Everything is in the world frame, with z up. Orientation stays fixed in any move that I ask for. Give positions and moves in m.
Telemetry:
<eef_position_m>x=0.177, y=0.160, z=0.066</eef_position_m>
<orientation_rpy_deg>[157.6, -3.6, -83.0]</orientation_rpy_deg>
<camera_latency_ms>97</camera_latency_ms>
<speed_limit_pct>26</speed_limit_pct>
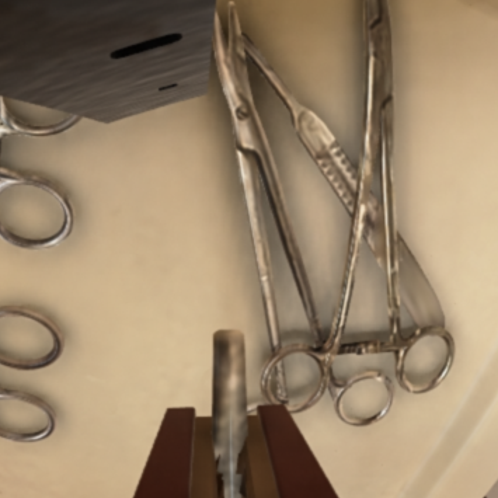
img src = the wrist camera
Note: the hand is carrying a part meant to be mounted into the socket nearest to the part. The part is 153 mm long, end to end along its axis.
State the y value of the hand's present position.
0.160
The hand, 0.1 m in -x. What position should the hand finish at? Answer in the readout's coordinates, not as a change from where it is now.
x=0.077, y=0.160, z=0.066
